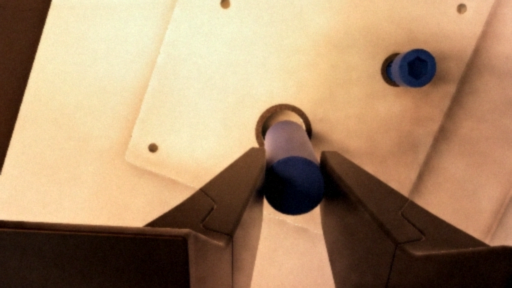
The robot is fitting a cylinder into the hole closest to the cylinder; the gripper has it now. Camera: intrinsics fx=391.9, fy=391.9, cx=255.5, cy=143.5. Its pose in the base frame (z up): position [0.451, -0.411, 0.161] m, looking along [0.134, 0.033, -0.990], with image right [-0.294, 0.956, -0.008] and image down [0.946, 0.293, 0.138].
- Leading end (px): x=286, y=140
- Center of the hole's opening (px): x=283, y=132
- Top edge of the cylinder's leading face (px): x=286, y=119
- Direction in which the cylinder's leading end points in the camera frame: [0.03, -0.24, 0.97]
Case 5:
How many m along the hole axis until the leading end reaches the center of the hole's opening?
Can't tell exactly when looking along the axis: roughly 0.0000 to 0.0100 m. A side view would help.
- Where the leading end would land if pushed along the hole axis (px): x=285, y=138
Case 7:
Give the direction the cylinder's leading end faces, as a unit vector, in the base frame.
[-0.11, -0.01, -0.99]
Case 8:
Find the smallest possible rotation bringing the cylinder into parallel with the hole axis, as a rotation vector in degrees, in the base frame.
[1, -6, 0]
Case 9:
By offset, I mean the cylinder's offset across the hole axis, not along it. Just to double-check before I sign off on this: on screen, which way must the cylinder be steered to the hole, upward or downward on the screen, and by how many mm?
Upward, 2.5 mm
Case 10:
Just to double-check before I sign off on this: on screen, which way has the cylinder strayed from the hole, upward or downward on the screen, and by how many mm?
Downward, 2.5 mm
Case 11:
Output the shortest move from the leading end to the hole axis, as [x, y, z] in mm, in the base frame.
[-2.2, -1.4, 0.0]
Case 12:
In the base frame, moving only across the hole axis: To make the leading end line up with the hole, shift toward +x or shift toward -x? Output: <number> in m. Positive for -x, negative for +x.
0.0022
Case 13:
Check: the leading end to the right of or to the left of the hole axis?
Right
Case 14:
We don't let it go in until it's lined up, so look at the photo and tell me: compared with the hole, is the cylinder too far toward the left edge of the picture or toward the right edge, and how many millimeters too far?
Toward the right edge, 0.7 mm
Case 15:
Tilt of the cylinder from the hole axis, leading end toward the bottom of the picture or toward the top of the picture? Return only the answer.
Up
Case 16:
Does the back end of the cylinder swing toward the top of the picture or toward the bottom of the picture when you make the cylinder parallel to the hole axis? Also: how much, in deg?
6.1 deg up
